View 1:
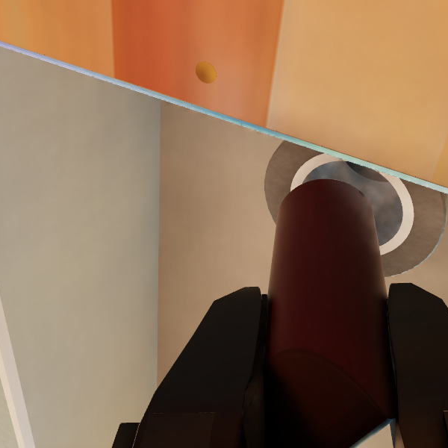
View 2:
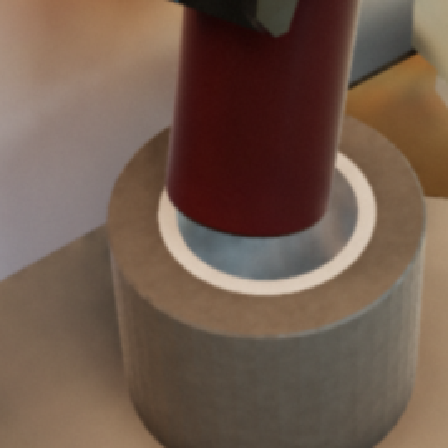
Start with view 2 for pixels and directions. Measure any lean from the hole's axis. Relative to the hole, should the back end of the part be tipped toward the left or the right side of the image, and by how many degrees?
Toward the left side, 8 degrees
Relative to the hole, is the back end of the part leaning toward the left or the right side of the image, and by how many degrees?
Toward the right side, 8 degrees
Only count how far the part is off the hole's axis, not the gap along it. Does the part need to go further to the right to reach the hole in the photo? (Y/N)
Y
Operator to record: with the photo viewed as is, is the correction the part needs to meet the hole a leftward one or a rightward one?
Rightward
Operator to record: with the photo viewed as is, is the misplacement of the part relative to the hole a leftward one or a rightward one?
Leftward
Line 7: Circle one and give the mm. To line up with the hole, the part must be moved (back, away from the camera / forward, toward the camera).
Back, away from the camera, 3.6 mm
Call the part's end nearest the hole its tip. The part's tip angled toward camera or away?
toward
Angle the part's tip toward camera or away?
away
